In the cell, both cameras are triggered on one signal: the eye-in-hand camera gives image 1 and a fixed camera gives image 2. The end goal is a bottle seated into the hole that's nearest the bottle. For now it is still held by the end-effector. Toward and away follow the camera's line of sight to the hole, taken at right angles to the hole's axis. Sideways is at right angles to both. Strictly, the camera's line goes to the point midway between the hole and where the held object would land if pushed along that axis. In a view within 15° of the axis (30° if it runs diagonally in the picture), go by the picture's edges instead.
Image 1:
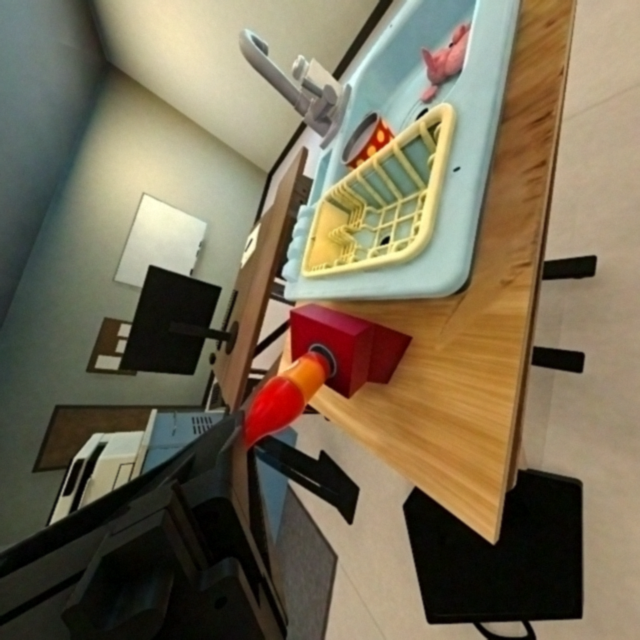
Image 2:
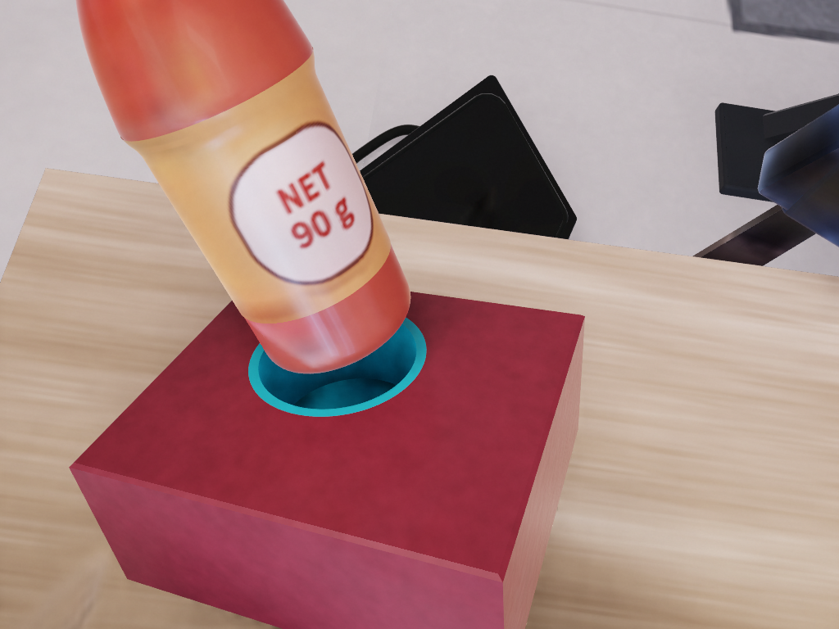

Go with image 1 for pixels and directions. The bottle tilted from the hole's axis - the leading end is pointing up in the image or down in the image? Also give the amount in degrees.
Up, 8°
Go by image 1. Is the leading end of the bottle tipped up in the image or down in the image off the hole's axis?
Up
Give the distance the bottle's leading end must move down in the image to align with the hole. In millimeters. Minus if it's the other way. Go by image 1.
-1
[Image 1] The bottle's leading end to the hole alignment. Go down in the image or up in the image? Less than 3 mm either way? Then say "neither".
neither
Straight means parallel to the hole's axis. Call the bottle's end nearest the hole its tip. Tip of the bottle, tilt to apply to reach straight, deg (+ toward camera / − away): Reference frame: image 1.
14°
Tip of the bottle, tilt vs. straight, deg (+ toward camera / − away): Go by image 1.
-14°
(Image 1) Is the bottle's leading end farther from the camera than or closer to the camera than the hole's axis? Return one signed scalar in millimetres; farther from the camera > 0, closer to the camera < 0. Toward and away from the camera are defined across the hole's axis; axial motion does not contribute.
3
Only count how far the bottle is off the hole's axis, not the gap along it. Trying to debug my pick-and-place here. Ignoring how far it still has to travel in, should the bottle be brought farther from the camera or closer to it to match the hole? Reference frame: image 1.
Closer
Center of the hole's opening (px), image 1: (321, 361)
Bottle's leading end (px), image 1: (316, 365)
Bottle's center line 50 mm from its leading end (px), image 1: (287, 394)
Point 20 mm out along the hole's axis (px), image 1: (307, 370)
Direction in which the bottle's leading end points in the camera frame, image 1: [0.45, -0.27, 0.85]
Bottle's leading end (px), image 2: (344, 329)
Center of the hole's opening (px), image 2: (337, 355)
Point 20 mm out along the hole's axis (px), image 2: (322, 275)
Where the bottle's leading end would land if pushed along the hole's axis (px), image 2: (347, 349)
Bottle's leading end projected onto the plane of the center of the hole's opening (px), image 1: (320, 362)
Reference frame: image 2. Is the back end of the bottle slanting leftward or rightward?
It slants leftward.
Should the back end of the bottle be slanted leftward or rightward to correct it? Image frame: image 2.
It should be slanted rightward.
